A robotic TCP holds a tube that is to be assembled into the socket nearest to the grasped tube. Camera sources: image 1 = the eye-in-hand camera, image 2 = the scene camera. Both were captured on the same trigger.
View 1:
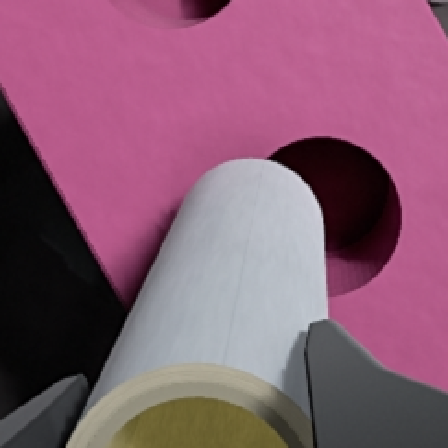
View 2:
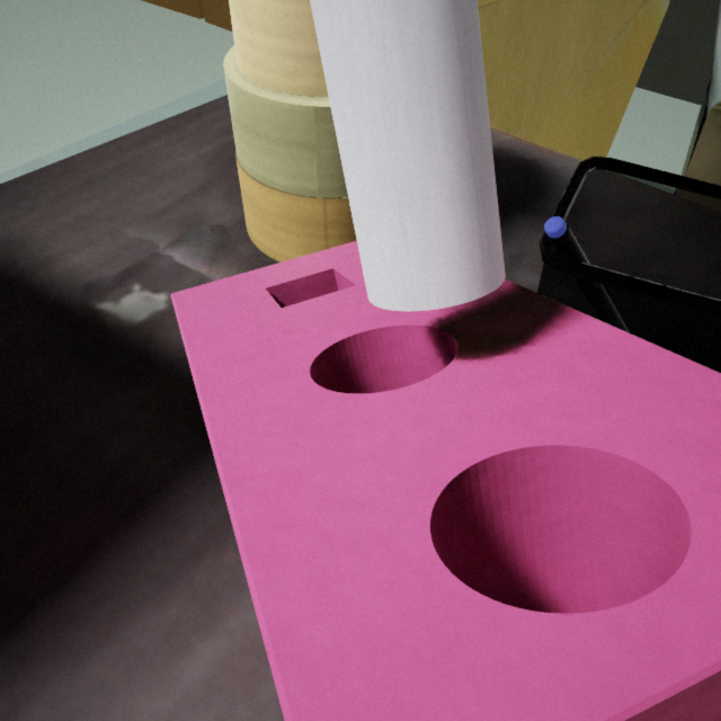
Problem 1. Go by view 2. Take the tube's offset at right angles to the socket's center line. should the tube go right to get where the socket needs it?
no
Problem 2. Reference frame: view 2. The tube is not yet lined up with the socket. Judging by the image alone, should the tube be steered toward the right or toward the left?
Toward the left
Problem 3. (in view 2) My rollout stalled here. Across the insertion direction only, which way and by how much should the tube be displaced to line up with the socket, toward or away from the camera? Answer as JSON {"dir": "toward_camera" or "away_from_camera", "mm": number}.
{"dir": "away_from_camera", "mm": 3}
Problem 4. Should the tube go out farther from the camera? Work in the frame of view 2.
Yes
